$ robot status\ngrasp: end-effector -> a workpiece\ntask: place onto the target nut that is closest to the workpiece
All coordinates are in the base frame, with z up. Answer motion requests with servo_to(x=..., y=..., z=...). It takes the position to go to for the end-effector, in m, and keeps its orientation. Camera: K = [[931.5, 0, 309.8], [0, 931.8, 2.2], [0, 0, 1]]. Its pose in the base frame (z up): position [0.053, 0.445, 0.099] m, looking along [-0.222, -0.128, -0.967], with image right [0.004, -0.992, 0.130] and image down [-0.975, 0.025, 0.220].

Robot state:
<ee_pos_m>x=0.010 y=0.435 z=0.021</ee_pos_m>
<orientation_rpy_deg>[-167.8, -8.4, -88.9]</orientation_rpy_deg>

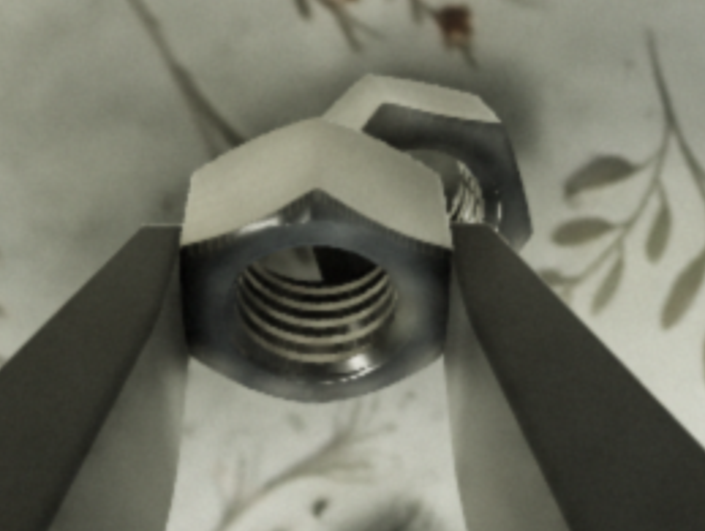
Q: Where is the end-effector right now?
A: x=0.010 y=0.435 z=0.021

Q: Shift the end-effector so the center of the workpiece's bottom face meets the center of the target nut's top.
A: servo_to(x=0.007, y=0.424, z=0.017)
